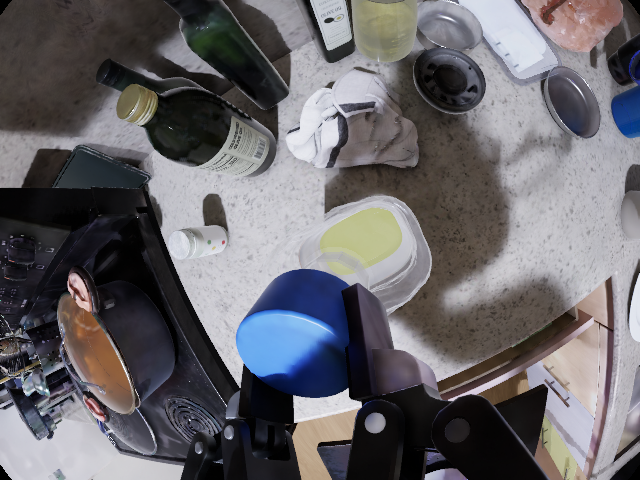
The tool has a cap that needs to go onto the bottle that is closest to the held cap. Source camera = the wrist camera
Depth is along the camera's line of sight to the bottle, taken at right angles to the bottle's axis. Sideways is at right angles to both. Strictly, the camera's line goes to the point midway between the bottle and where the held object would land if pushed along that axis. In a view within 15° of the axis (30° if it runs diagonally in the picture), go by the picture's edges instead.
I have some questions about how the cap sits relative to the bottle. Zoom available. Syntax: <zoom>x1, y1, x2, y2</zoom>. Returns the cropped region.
<zoom>240, 240, 410, 410</zoom>
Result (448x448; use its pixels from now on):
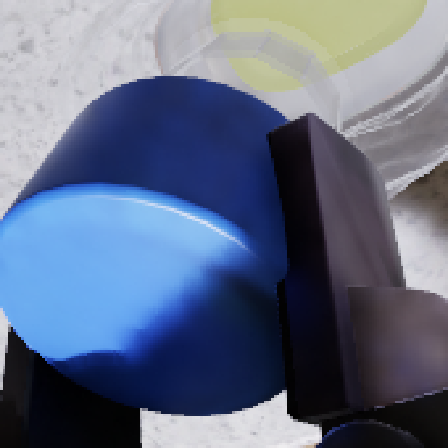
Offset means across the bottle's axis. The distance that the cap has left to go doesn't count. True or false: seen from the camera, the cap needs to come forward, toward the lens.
True
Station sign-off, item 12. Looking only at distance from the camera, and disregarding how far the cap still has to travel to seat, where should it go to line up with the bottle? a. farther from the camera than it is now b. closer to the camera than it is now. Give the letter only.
b
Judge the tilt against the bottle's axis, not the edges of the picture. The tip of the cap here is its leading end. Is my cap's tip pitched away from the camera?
No.
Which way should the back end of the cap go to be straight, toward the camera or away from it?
Toward the camera, by 16°.
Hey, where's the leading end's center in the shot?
[194, 195]
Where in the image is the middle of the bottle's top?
[233, 151]
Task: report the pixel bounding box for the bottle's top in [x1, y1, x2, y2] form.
[131, 49, 338, 246]
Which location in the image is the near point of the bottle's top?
[286, 61]
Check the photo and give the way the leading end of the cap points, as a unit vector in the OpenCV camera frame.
[0.22, -0.38, 0.90]
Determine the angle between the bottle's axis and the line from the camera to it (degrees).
20°
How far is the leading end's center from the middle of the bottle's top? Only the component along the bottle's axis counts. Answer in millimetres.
17 mm
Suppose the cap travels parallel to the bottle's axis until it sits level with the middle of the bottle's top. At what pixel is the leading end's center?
[216, 159]
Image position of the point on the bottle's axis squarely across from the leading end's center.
[214, 187]
